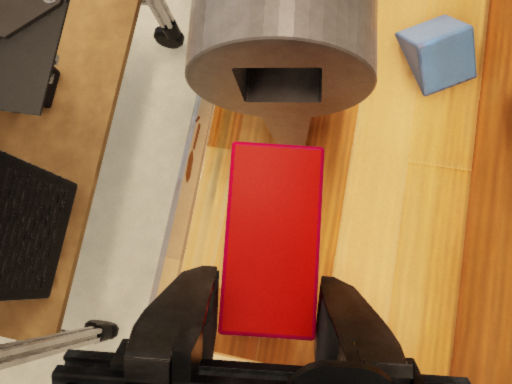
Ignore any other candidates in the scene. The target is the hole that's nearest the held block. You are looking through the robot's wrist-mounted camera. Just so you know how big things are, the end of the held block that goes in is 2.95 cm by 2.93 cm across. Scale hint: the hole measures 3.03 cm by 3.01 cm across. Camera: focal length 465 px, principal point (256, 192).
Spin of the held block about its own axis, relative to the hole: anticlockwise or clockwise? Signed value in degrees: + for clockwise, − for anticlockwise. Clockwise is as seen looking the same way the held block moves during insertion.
+8

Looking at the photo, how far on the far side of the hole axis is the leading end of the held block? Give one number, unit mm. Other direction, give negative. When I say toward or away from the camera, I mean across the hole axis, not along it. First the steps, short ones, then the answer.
Leading end at (276, 152), hole at (279, 86)
Gap along the axis ≈ 25.7 mm
Pushed straight in, it lands at (280, 83)
Its miss has a component of 3.1 px nearer to the camera
Scale that way ≈ 1.15 px/mm
Offset = 3.1 / 1.15 = 2.7 mm
So: -2.7

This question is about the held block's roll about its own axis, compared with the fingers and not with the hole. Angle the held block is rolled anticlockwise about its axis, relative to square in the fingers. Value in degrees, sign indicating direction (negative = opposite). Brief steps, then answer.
Across its leading end, its midline runs from (234, 150) to (319, 155)
Square in the fingers, that would run from (234, 150) to (319, 155)
So it's rolled about 0°
So: 0

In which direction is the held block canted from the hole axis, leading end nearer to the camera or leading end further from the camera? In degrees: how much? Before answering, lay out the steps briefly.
If it were straight, the held block would be seen about 74° from end-on
It's seen about 78° from end-on
Its back end leans 78 - 74 = 4° further from the camera, so its leading end points nearer to the camera
So: nearer, 4 deg

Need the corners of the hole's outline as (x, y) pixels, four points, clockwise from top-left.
(231, 68), (322, 67), (321, 102), (244, 102)

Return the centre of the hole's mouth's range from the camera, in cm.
17.3 cm

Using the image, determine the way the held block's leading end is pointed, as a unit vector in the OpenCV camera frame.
[0.07, -0.99, 0.12]
